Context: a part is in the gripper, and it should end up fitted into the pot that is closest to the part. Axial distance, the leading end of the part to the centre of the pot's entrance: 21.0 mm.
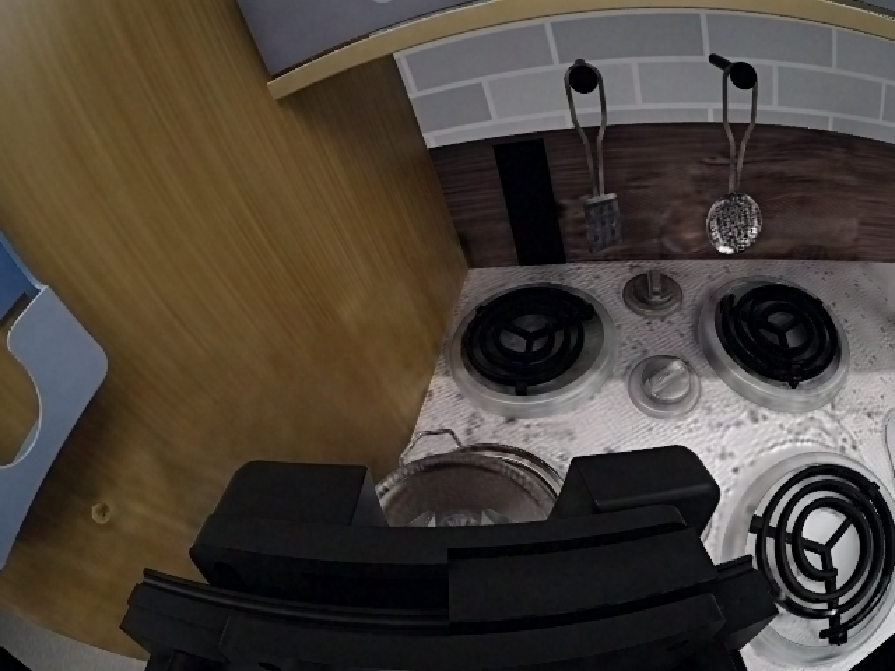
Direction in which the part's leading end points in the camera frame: [0.00, 0.70, 0.71]

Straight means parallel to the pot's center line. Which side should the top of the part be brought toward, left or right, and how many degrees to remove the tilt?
Left, 17°
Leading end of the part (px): (458, 547)
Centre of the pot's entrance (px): (473, 532)
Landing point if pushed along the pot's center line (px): (470, 558)
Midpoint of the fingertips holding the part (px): (456, 518)

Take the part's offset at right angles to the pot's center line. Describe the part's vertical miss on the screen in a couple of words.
Too far down

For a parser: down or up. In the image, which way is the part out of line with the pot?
down
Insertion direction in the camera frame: [0.29, 0.68, 0.67]
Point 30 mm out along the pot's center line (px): (456, 512)
